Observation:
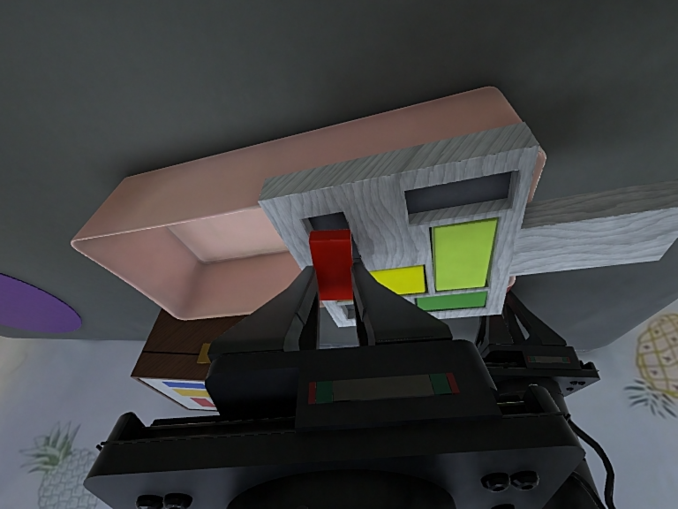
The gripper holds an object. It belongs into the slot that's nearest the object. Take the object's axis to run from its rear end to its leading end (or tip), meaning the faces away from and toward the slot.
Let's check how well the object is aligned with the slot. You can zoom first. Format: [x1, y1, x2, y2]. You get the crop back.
[260, 180, 410, 330]
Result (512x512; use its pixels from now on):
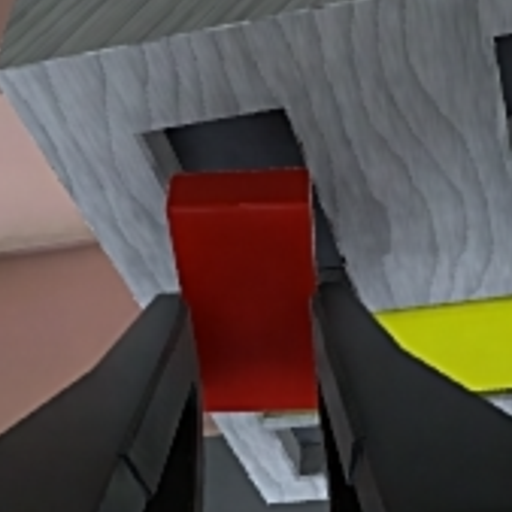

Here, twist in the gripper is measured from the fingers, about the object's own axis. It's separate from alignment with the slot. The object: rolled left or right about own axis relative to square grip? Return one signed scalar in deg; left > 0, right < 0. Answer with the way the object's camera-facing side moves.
0

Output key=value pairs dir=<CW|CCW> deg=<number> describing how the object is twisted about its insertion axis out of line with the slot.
dir=CW deg=12

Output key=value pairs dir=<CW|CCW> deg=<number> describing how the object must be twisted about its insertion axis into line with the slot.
dir=CCW deg=12

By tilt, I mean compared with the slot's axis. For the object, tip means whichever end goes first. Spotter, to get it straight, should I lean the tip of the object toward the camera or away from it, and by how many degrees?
Toward the camera, 8°

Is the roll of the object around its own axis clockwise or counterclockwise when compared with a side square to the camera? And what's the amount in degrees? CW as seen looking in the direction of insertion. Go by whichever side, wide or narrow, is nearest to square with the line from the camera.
counterclockwise, 7 degrees

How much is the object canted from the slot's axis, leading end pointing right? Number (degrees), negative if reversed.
-1

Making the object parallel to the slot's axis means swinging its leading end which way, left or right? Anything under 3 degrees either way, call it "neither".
neither
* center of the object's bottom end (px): (252, 282)
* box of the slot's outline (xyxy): [135, 108, 360, 319]
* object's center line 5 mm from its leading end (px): (251, 306)
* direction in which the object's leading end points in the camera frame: [0.02, -0.68, 0.73]
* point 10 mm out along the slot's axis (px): (253, 278)
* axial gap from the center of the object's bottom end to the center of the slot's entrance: 11 mm
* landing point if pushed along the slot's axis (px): (257, 226)
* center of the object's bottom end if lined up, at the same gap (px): (253, 282)
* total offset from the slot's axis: 0 mm
